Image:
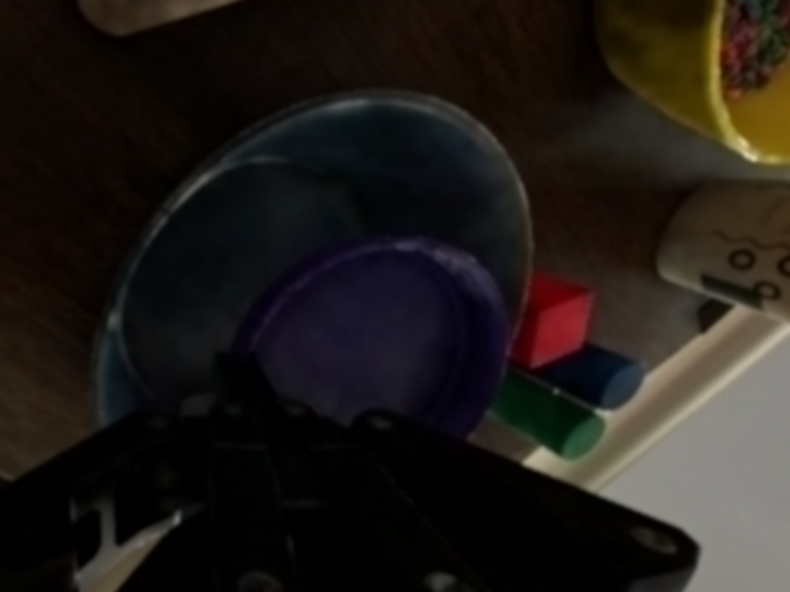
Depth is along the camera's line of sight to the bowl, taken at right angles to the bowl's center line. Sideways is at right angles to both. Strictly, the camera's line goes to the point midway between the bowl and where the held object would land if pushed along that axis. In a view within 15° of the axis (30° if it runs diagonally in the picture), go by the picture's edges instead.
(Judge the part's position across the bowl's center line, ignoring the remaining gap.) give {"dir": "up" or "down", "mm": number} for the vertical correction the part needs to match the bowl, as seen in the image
{"dir": "down", "mm": 2.6}
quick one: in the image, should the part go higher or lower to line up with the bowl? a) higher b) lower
b
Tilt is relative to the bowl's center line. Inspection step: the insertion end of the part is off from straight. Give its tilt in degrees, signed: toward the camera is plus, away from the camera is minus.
-8.1°
